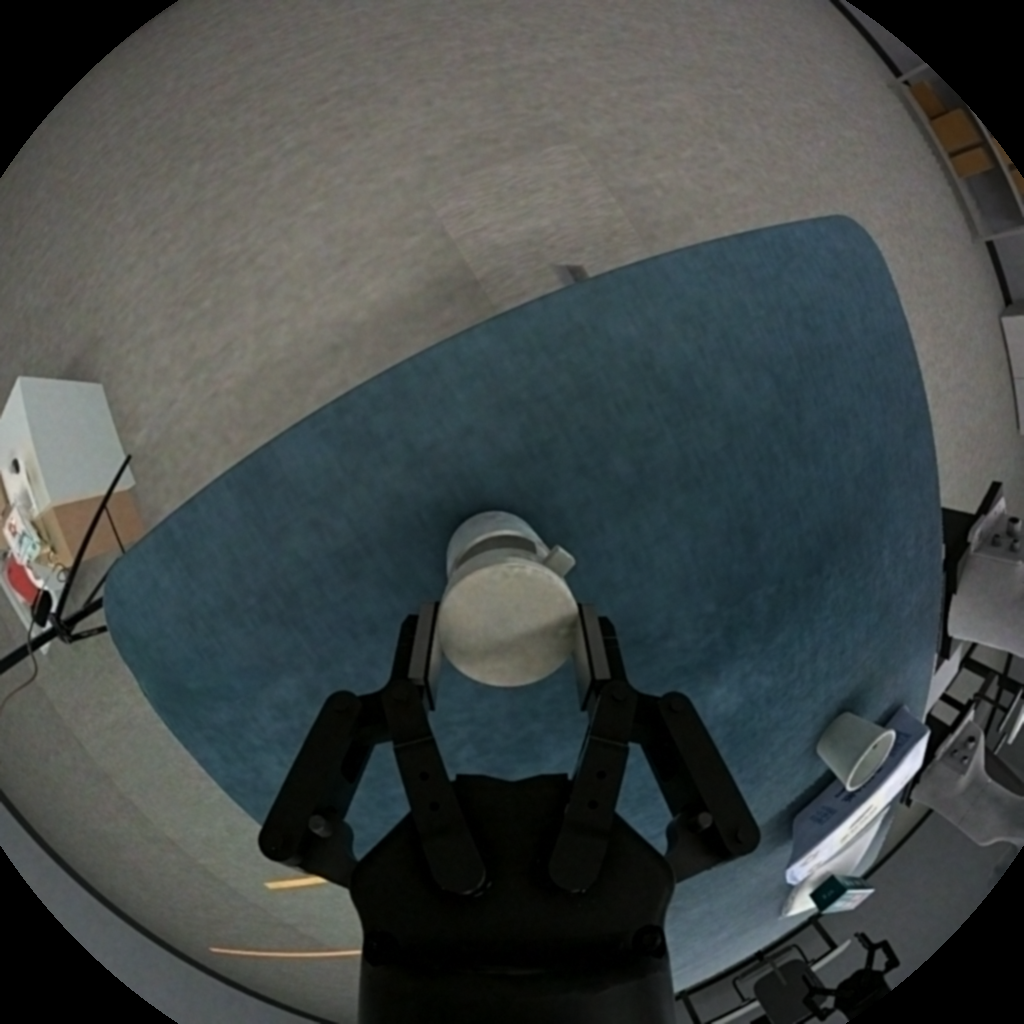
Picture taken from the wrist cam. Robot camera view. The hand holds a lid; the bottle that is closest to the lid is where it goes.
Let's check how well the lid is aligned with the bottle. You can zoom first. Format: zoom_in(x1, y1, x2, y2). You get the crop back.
zoom_in(390, 510, 620, 740)
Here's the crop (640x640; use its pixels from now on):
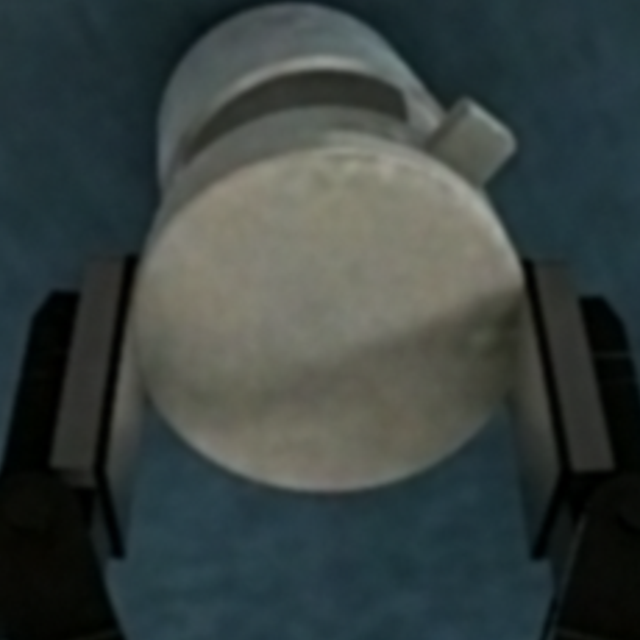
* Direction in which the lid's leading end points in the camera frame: [-0.03, -0.25, 0.97]
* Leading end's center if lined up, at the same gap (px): [325, 225]
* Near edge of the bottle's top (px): [268, 64]
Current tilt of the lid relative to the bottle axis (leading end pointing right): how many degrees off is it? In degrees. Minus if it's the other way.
7
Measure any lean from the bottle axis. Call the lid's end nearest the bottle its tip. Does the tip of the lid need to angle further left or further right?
Further left
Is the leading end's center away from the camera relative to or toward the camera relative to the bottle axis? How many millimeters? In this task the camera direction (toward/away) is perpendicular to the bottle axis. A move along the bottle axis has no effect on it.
Away, 7.2 mm
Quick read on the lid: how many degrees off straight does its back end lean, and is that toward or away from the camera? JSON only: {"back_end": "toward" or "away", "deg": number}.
{"back_end": "away", "deg": 2}
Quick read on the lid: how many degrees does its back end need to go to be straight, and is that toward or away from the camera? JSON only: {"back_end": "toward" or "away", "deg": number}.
{"back_end": "toward", "deg": 2}
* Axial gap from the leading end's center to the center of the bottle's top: 6.0 mm
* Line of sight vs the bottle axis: 21°
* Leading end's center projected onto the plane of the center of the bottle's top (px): [320, 257]
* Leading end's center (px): [325, 272]
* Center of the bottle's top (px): [319, 211]
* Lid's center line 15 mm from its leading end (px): [328, 322]
